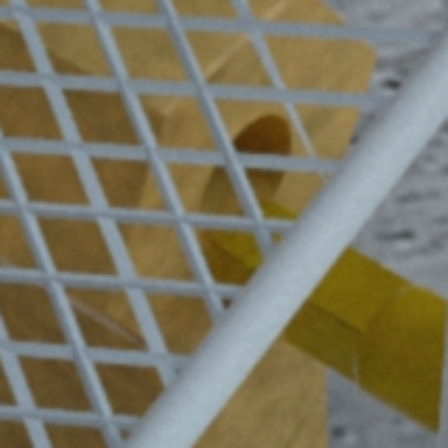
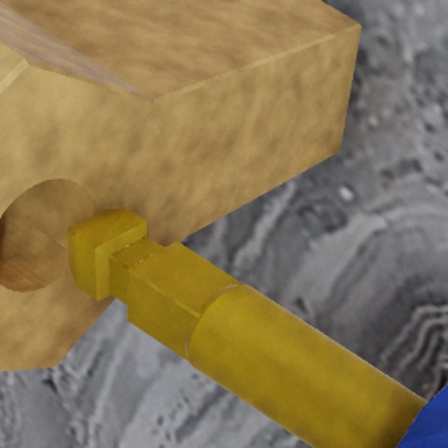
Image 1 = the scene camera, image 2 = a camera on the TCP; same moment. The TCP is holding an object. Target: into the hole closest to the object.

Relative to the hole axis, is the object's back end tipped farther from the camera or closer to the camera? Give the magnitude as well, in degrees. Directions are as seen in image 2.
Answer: farther, 1°
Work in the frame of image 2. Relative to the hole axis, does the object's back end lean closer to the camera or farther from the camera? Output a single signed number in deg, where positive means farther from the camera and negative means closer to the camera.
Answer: 1
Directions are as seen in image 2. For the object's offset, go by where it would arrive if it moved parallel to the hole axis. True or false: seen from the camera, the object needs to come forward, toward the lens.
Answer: True
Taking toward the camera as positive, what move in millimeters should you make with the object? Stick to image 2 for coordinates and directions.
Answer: 6.2 mm
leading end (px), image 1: (228, 241)
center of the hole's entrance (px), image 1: (244, 181)
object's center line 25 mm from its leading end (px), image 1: (426, 358)
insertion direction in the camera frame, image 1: [-0.78, -0.46, 0.42]
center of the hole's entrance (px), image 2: (44, 236)
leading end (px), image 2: (86, 237)
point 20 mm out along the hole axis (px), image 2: (178, 326)
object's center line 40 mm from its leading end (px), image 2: (349, 411)
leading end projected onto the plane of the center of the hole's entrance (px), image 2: (86, 237)
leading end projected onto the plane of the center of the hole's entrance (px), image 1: (228, 240)
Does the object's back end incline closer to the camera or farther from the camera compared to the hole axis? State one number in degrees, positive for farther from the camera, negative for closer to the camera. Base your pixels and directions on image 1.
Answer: 0
